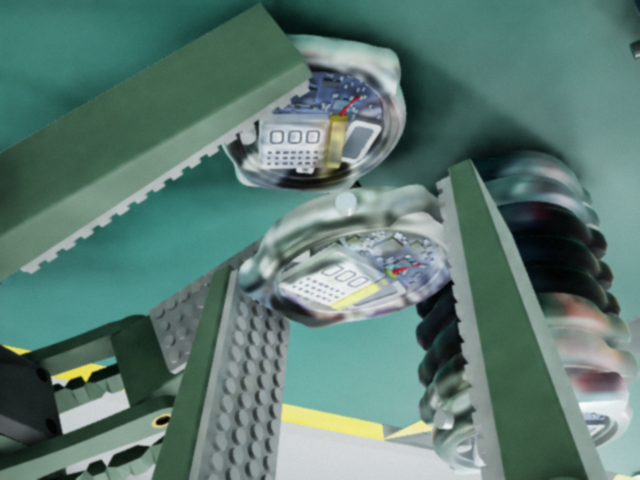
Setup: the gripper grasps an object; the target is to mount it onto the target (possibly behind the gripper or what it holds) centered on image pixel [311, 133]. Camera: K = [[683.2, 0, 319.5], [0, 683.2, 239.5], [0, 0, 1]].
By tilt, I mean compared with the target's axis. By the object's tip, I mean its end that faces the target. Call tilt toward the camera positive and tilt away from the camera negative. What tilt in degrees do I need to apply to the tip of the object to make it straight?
-3°

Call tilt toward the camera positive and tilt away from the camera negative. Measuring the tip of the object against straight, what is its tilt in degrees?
+3°

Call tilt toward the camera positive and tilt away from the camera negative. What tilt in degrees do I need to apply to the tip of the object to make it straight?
-3°

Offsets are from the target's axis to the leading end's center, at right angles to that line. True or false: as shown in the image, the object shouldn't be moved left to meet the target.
False

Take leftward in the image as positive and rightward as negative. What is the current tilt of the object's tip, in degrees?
2°

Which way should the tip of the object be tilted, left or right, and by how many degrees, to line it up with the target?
Right, 2 degrees

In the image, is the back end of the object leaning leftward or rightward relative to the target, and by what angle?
Rightward, 2°

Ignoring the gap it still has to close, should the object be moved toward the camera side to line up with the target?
Yes
